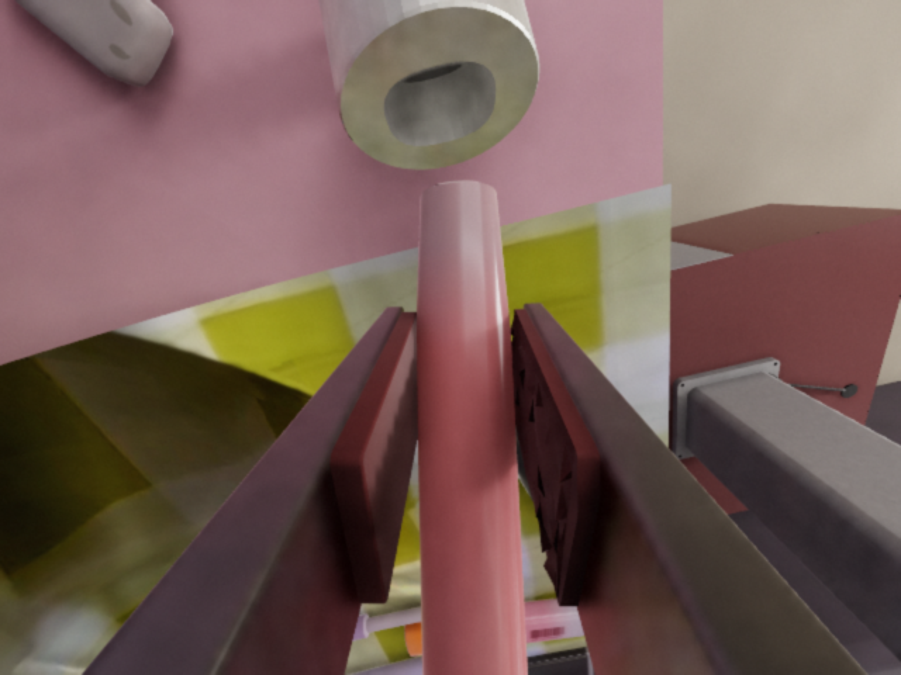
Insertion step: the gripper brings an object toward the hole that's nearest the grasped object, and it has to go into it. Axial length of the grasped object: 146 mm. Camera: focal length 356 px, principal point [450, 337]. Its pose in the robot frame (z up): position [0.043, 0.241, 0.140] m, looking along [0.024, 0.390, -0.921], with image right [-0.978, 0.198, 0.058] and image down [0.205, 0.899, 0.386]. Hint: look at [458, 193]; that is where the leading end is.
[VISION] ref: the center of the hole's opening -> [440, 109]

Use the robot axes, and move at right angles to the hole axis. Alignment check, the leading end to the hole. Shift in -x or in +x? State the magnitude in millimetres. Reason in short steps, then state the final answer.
Move right ≈ 0.2 mm, along [-1.00, -0.04, 0.07]
Move away from the camera ≈ -5.9 mm, along [-0.09, 0.50, -0.86]
x: 0.2 × -1.0 + -5.9 × -0.09 = 0.3 mm
So: 0.3 mm +x
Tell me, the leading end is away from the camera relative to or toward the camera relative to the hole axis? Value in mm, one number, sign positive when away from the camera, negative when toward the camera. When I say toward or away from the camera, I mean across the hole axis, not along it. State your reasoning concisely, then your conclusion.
Leading end at [458, 193], hole at [440, 109]
Gap along the axis ≈ 15.1 mm
Pushed straight in, it lands at [444, 129]
Its miss has a component of 20.2 px away from the camera
Scale that way ≈ 3.41 px/mm
Offset = 20.2 / 3.41 = 5.9 mm
So: 5.9
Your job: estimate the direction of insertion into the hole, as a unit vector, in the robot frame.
[0.00, -0.87, -0.50]
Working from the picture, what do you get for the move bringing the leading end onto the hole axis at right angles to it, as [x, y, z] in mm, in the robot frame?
[0.3, -2.9, 5.1]
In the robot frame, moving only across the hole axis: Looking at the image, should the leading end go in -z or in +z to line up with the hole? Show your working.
Move right ≈ 0.2 mm, along [-1.00, -0.04, 0.07]
Move away from the camera ≈ -5.9 mm, along [-0.09, 0.50, -0.86]
z: 0.2 × 0.07 + -5.9 × -0.86 = 5.1 mm
So: +z
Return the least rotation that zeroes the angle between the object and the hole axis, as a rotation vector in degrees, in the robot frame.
[0, -5, 9]
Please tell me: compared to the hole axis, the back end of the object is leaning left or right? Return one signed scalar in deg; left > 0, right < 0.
10
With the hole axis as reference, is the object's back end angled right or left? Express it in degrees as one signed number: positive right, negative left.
-10
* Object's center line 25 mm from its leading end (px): [462, 309]
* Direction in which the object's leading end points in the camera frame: [-0.03, -0.99, 0.11]
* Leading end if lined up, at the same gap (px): [456, 178]
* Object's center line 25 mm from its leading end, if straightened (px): [483, 306]
